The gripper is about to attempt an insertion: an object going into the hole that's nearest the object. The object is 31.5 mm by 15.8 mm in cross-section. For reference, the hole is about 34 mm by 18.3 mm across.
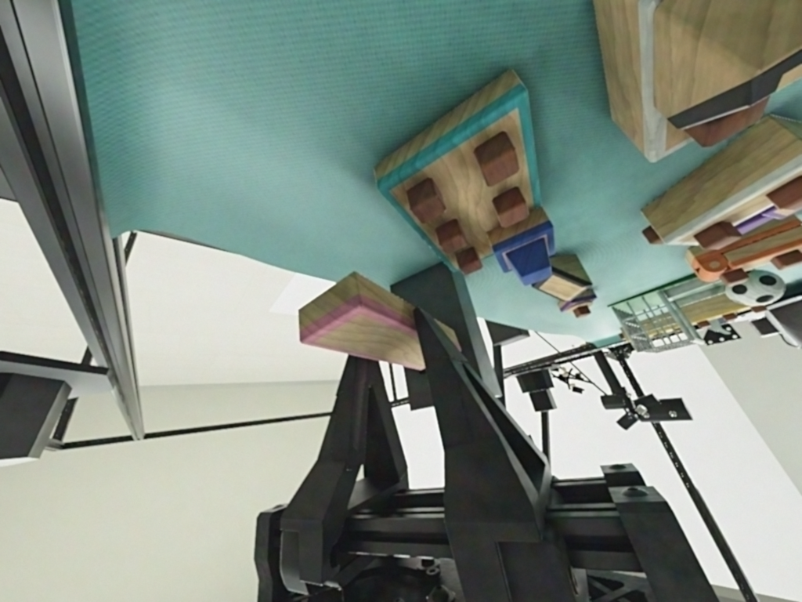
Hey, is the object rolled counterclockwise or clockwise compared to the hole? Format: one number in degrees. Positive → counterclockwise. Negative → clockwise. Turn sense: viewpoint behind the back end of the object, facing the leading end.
7
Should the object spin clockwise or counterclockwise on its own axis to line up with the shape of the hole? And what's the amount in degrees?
clockwise, 7 deg
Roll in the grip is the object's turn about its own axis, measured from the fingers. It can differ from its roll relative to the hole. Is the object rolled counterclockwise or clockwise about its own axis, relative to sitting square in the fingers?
counterclockwise
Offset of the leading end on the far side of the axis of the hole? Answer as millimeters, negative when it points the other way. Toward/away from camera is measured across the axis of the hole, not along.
-3.1
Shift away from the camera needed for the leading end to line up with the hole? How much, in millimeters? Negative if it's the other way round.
3.1
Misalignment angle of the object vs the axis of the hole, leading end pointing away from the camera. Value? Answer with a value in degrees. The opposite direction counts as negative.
-1
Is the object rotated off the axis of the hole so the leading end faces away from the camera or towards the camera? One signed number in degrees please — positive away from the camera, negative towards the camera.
-1
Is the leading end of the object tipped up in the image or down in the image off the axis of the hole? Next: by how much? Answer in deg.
down, 1 deg
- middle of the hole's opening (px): (438, 356)
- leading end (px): (436, 350)
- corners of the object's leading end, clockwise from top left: (413, 348), (453, 329), (462, 351), (420, 370)
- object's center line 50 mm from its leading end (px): (394, 333)
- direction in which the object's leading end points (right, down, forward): [0.53, 0.31, 0.79]
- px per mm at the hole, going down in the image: 1.5
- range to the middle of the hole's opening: 18.4 cm
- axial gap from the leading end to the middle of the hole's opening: 11.8 mm
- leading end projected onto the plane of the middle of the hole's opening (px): (443, 352)
